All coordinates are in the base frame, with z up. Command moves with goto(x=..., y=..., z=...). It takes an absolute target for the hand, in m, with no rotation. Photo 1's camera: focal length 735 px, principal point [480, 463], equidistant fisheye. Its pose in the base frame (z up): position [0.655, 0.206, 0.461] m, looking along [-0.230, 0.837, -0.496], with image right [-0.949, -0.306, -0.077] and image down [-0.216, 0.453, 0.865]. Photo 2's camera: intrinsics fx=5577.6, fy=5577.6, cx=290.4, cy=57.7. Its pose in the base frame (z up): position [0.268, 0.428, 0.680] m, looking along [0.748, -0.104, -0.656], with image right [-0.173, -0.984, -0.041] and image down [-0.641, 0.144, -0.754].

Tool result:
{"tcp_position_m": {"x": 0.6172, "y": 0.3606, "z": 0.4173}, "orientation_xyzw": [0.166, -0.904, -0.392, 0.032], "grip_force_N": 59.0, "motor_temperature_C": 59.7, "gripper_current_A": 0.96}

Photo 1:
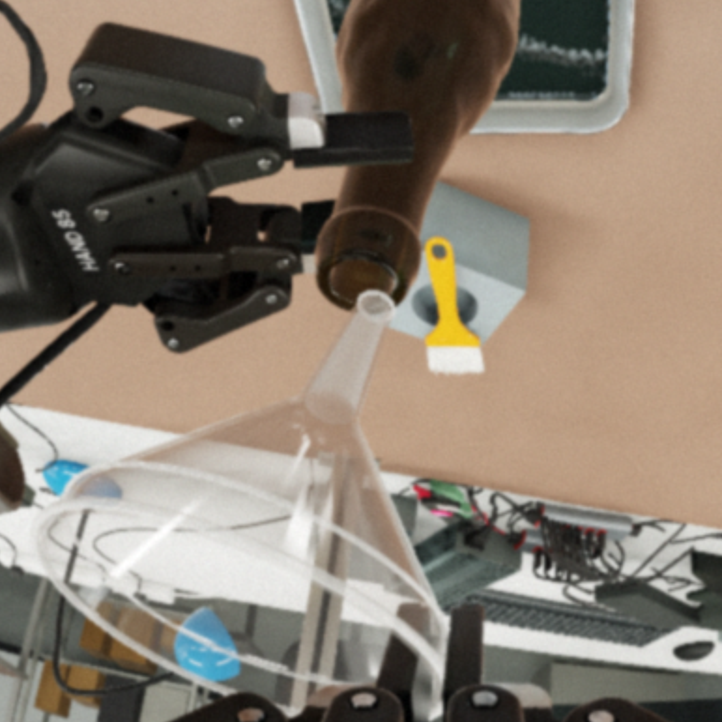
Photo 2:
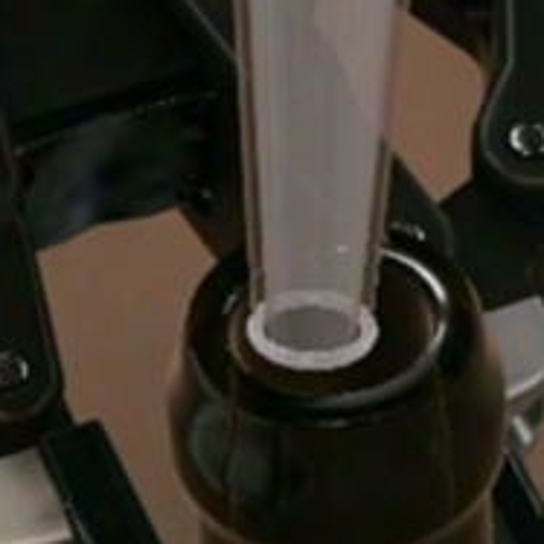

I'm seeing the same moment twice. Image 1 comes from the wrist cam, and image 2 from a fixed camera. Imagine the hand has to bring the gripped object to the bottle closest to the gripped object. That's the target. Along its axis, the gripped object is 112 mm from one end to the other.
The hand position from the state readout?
{"x": 0.6172, "y": 0.3606, "z": 0.4173}
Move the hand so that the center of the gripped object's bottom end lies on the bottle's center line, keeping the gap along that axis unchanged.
goto(x=0.6234, y=0.3578, z=0.4173)
